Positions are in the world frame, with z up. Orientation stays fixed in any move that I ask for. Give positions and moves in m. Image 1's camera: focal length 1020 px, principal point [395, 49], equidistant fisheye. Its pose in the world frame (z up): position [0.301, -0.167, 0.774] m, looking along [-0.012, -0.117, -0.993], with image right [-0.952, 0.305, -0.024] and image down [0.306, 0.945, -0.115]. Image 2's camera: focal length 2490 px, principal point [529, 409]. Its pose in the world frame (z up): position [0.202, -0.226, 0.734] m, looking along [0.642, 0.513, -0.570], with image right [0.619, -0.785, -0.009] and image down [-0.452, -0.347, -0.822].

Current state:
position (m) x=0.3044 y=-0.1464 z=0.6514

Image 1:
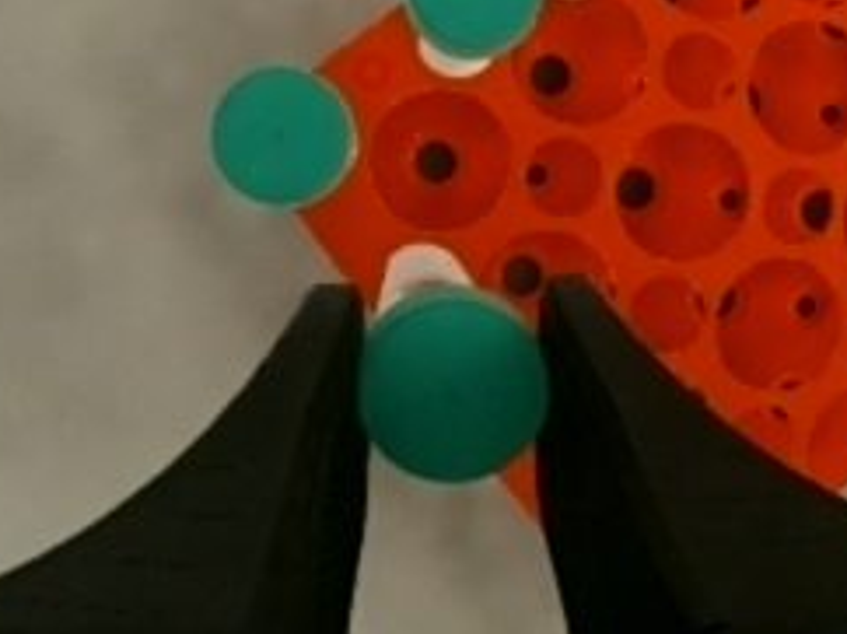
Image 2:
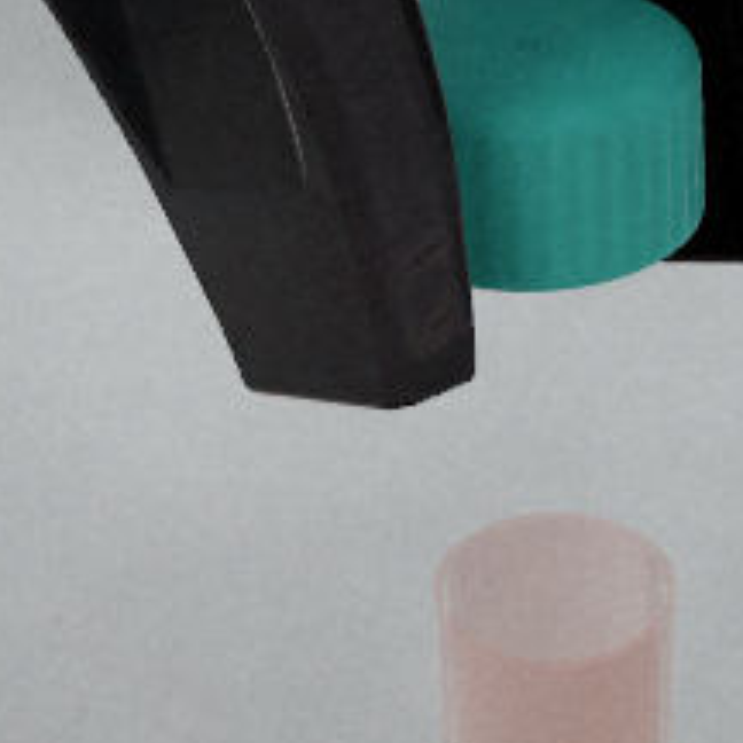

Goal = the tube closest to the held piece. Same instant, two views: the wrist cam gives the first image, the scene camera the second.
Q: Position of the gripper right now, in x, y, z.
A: x=0.3044 y=-0.1464 z=0.6514

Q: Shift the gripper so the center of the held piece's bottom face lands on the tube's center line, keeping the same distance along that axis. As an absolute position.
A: x=0.3060 y=-0.1470 z=0.6514
